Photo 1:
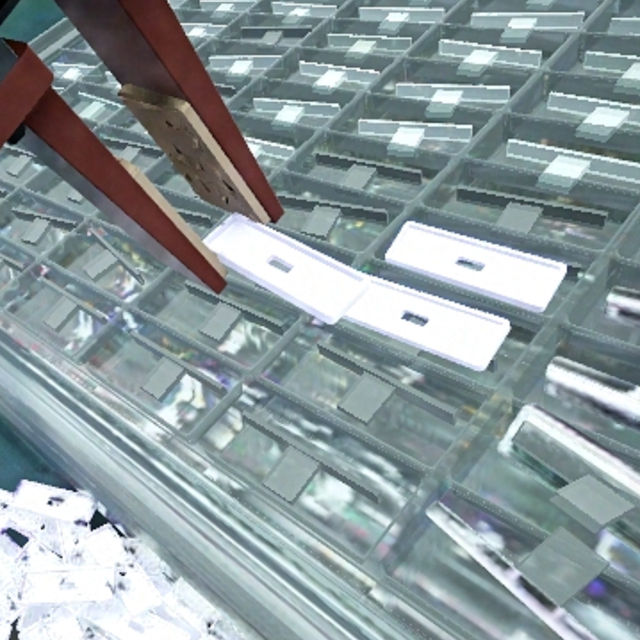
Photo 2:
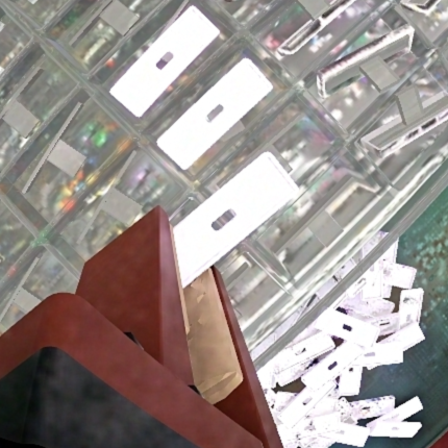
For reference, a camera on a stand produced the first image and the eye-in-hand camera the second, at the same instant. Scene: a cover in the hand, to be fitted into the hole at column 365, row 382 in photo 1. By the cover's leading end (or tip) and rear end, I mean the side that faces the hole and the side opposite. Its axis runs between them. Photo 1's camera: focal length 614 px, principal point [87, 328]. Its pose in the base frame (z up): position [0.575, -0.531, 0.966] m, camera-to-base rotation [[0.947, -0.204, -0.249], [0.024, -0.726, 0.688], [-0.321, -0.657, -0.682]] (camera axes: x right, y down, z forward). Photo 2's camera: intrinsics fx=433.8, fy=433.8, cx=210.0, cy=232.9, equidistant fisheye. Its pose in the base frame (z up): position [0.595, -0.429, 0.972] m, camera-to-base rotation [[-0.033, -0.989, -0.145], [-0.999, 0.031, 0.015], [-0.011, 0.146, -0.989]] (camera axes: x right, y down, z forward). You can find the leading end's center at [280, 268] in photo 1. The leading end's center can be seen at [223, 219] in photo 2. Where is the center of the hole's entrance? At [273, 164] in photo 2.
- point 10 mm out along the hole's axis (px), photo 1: [364, 354]
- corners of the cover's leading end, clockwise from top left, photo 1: [201, 252], [237, 220], [373, 288], [332, 327]
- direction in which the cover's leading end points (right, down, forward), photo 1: [0.34, 0.59, 0.74]
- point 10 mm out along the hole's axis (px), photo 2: [278, 163]
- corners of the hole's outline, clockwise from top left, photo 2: [196, 188], [297, 89], [347, 142], [248, 240]
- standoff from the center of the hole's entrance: 25 mm
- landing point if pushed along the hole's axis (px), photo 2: [221, 209]
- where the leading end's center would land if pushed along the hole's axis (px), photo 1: [291, 342]

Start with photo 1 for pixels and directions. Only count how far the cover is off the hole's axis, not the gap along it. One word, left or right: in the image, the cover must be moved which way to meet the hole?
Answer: right

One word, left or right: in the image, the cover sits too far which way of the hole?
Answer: left

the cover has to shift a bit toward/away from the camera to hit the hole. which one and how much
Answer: toward, 13 mm

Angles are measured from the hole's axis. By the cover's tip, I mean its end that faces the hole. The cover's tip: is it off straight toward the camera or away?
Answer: Away, by 5°.

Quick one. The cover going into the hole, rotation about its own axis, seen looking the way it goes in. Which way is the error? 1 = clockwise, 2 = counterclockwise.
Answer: 1

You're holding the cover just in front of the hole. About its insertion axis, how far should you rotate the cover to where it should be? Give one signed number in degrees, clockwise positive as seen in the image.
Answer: -5°

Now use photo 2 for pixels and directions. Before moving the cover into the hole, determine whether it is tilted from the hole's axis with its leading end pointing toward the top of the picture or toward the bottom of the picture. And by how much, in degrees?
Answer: 1 deg up
